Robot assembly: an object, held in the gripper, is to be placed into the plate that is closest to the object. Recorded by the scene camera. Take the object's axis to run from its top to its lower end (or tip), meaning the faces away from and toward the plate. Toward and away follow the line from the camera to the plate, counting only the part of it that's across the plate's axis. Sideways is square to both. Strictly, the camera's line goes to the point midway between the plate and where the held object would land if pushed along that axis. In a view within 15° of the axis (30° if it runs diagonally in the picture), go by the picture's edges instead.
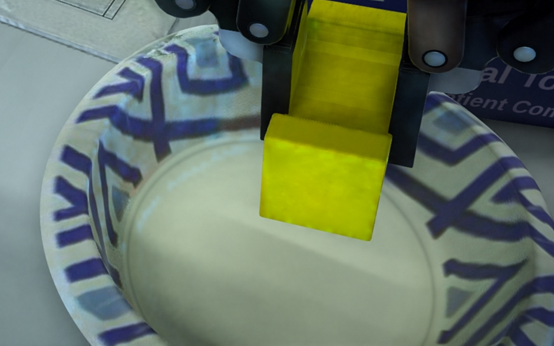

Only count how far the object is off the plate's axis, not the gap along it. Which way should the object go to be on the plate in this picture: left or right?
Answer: left
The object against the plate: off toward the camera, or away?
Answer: away
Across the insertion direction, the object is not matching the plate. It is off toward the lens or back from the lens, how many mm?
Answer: Back from the lens, 4.7 mm.
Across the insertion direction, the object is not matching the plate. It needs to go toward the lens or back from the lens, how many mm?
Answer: Toward the lens, 4.7 mm.
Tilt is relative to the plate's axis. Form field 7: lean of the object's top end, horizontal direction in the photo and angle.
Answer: Left, 8.7°
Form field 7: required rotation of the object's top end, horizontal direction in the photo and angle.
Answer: Right, 8.7°
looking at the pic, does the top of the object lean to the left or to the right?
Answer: left
